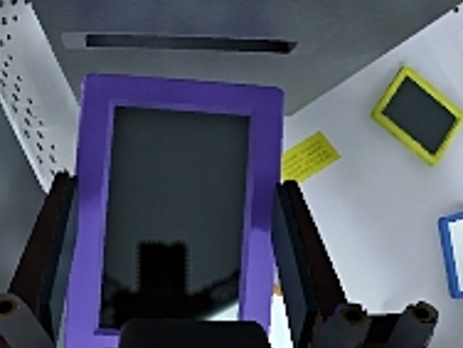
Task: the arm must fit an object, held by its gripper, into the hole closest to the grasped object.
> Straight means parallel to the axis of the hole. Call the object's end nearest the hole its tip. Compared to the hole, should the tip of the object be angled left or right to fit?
Left.
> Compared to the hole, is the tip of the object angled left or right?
Right.
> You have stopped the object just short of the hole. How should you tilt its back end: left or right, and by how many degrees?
Right, 3.2°
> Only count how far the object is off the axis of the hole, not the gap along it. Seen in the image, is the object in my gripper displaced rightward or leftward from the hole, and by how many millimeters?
Leftward, 2.3 mm
